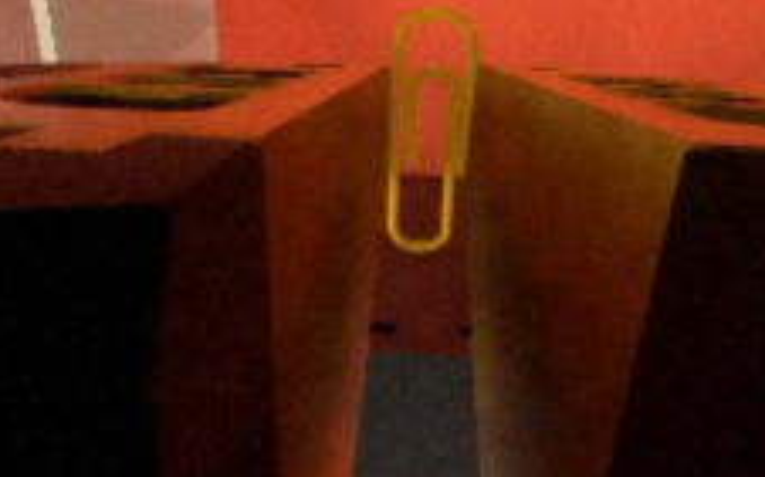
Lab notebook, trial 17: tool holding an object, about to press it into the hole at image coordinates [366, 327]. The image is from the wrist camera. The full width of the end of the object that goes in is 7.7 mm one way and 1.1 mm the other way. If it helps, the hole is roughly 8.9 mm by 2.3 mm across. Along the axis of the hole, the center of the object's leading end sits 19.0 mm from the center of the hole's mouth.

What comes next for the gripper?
Swing the object's rear end 10° farther from the camera, pivoting on its leading end. Move the object 7 mm left and 7 mm farther from the camera. Then guide it straight in.
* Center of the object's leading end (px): [418, 249]
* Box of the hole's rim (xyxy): [336, 320, 397, 333]
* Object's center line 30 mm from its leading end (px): [427, 48]
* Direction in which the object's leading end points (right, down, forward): [-0.02, 0.80, 0.60]
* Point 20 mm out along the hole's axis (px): [365, 211]
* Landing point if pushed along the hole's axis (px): [414, 363]
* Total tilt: 10°
